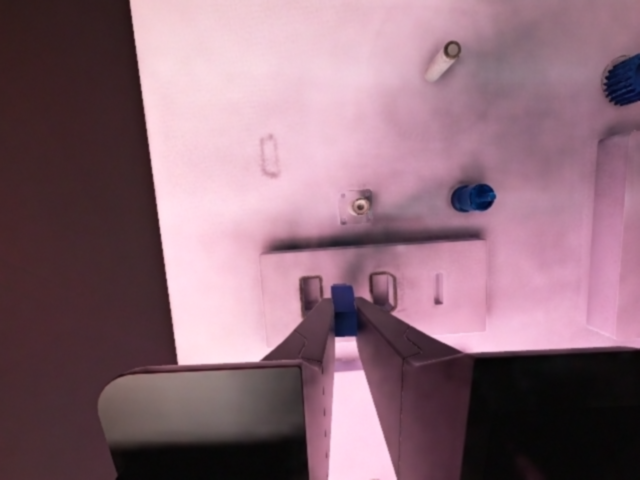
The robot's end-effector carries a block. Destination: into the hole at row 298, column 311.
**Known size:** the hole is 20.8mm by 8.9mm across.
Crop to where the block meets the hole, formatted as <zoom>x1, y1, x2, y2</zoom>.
<zoom>270, 220, 410, 360</zoom>
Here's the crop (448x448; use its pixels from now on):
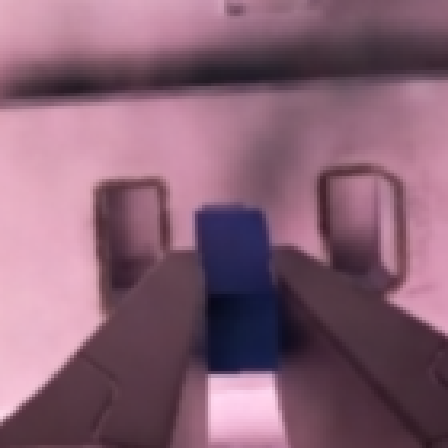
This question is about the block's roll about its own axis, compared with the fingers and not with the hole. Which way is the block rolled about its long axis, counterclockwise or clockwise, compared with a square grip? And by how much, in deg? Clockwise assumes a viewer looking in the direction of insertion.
1° clockwise
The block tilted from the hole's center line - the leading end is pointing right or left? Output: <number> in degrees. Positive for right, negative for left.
1
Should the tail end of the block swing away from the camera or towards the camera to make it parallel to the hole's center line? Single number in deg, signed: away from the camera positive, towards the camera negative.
3
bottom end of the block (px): [223, 263]
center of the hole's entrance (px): [134, 251]
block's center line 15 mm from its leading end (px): [233, 299]
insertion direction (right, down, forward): [-0.04, -0.11, 0.99]
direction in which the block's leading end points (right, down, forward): [0.00, -0.07, 1.00]
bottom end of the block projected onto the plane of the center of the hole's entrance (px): [218, 246]
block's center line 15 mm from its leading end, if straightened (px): [236, 303]
